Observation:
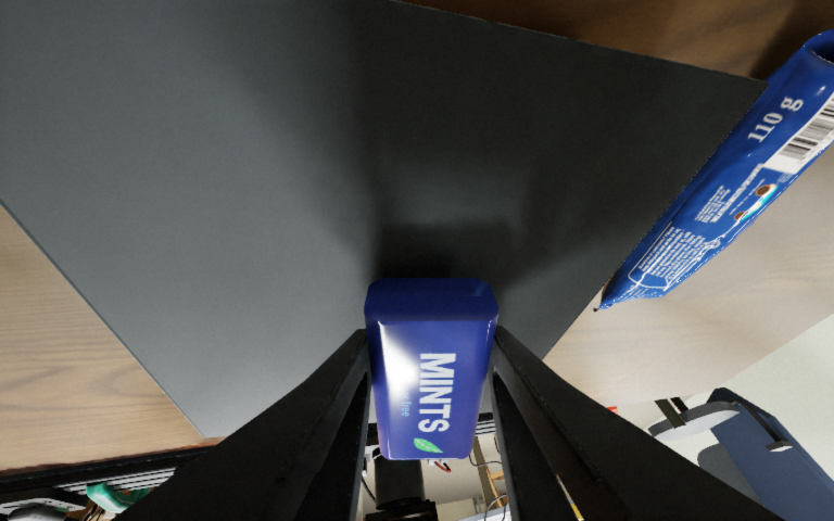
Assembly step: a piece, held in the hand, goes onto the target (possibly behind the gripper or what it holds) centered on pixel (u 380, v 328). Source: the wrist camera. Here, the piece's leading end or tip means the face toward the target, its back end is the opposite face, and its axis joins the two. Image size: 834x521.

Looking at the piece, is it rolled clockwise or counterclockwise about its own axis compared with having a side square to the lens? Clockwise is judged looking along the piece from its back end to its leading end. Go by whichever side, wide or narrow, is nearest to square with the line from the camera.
clockwise
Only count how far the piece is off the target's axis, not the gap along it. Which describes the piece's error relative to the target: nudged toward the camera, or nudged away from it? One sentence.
It's nudged away from the camera.
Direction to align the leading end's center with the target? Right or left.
left
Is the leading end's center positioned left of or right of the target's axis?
right
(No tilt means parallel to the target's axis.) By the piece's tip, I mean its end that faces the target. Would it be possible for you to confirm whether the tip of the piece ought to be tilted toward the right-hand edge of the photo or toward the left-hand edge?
It ought to be tilted toward the left-hand edge.
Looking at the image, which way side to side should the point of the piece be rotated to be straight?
Left
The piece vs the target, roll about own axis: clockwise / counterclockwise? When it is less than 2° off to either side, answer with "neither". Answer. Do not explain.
counterclockwise
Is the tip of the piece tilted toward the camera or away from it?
away
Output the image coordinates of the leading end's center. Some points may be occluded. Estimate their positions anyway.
(426, 355)
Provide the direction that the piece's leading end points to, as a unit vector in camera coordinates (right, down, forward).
[-0.01, -0.51, 0.86]
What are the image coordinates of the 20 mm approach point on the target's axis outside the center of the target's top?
(383, 374)
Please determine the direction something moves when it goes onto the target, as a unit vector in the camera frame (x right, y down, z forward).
[-0.14, -0.66, 0.74]
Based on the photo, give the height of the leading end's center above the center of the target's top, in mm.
10
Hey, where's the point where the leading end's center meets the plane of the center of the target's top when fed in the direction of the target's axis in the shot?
(422, 333)
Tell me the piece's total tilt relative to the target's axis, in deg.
13
